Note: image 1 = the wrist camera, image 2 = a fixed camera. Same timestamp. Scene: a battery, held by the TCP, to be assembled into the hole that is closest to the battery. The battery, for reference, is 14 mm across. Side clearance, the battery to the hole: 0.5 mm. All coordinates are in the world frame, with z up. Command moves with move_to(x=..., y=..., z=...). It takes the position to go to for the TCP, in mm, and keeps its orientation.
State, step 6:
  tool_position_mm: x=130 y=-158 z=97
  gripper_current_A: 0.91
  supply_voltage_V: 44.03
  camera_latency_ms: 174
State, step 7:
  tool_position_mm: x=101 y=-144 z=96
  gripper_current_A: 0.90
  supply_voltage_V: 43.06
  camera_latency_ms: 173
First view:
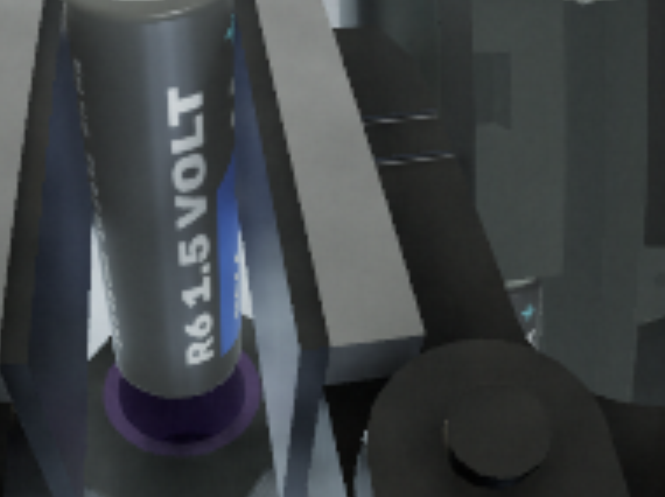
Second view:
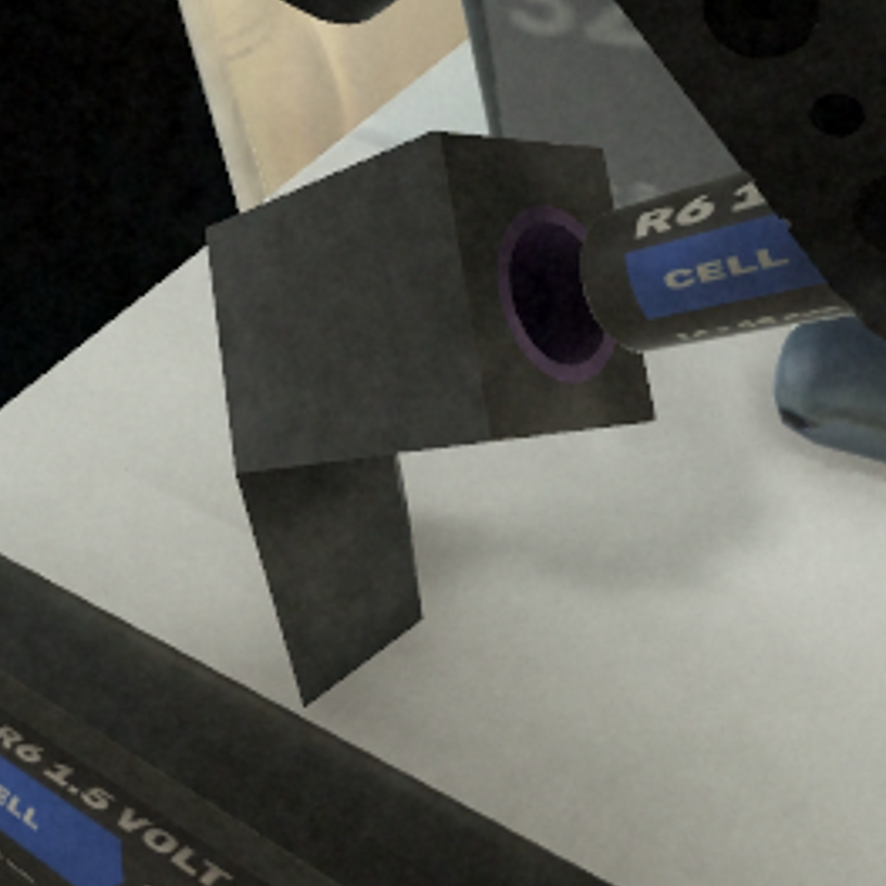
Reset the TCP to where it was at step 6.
move_to(x=130, y=-158, z=97)

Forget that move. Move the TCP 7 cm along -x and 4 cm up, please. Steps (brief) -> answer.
Now at x=101 y=-144 z=96
Move by x=-70 y=0 z=40
x: 101 - 70 = 31
y: -144 + 0 = -144
z: 96 + 40 = 136
=> move_to(x=31, y=-144, z=136)
